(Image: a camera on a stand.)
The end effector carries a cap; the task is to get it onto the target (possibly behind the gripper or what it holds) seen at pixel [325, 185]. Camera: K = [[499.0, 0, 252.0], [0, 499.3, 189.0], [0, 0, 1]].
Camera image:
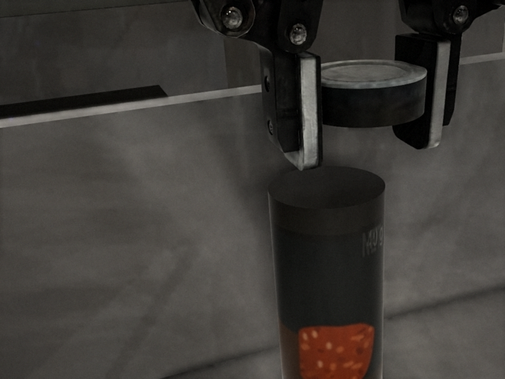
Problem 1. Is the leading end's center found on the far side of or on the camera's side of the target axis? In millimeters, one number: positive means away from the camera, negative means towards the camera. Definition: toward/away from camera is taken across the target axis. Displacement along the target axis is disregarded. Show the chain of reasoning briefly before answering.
Leading end at (361, 109), target at (325, 185)
Gap along the axis ≈ 24.2 mm
Pushed straight on, it lands at (361, 177)
Its miss has a component of 7.3 px away from the camera
Scale that way ≈ 1.03 px/mm
Offset = 7.3 / 1.03 = 7.1 mm
So: 7.1
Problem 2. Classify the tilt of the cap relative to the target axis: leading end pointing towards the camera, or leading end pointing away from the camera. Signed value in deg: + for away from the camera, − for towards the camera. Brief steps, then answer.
If it were straight, the cap would be seen about 77° from end-on
It's seen about 74° from end-on
Its upper end leans 77 - 74 = 3° towards the camera, so its leading end points away from the camera
So: 3
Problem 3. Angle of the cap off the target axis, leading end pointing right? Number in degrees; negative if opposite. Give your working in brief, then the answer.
Leading end at (361, 109)
10 mm back along its center line: (361, 79)
If it were straight, that would be at (361, 79)
The difference has a component of 0.8 px right
At about 3.12 px/mm, that's 0.8 / 3.12 = 0.3 mm
Its upper end leans asin(0.3 / 10) = 2° that way, so its leading end points left
So: -2
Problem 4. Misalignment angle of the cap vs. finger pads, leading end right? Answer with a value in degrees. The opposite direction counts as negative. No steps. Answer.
-1
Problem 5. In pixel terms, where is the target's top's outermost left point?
(267, 186)
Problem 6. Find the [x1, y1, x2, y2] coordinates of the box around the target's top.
[267, 165, 384, 208]
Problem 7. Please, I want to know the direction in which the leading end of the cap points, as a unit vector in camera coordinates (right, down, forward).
[0.06, 0.91, 0.41]
